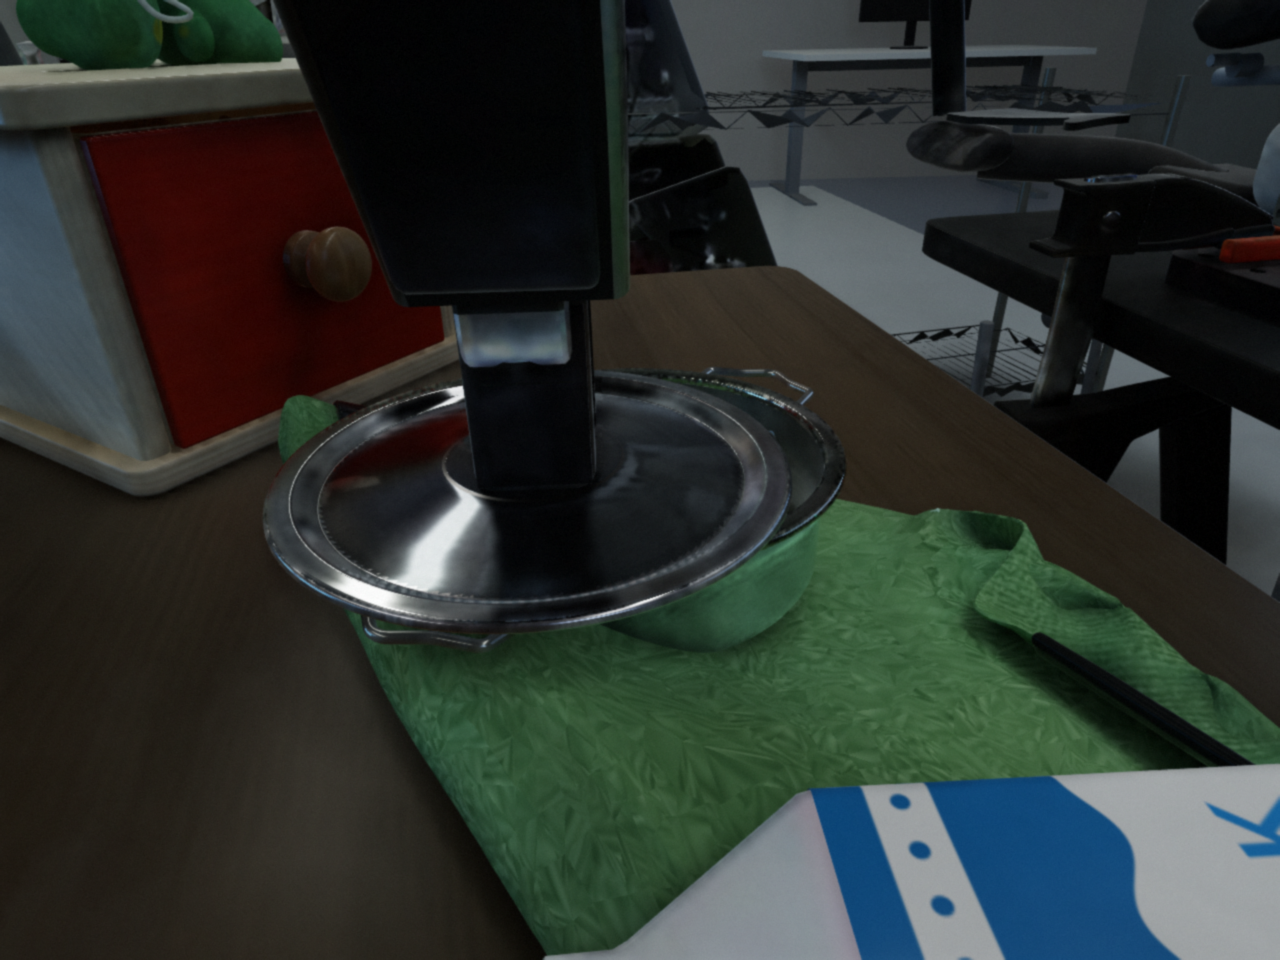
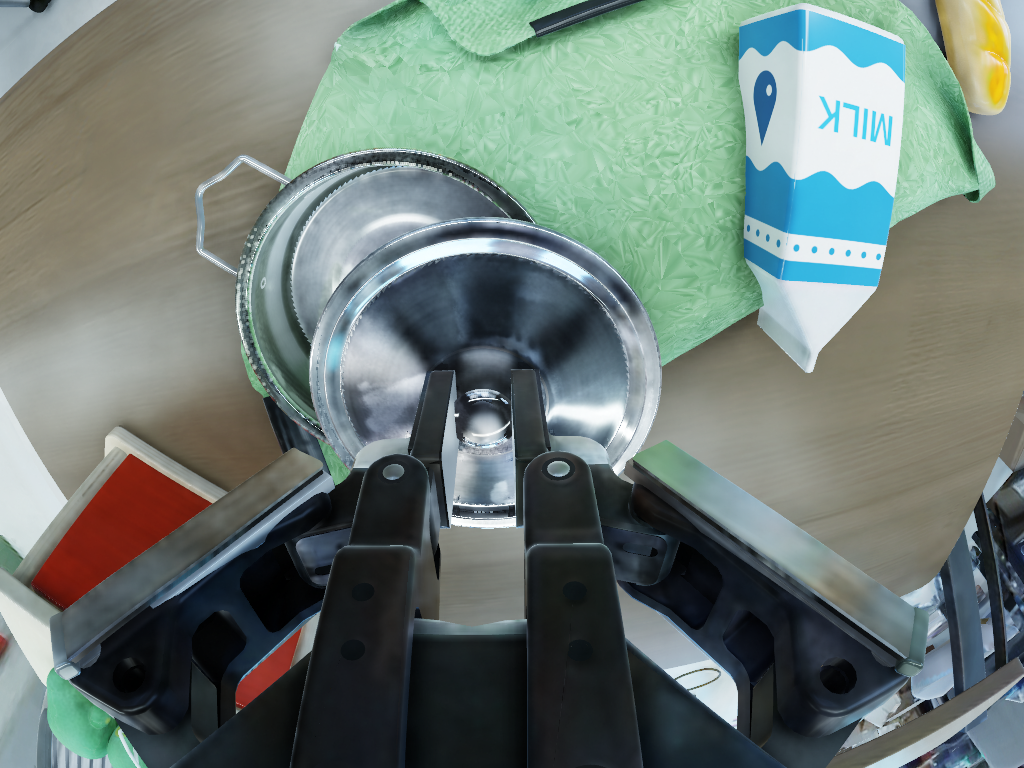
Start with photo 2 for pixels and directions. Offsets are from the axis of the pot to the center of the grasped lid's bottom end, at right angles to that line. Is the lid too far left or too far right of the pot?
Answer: right
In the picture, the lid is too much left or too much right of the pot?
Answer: Too much right
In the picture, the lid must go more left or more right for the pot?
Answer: More left
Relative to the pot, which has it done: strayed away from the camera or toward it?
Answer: away
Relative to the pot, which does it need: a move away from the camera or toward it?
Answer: toward
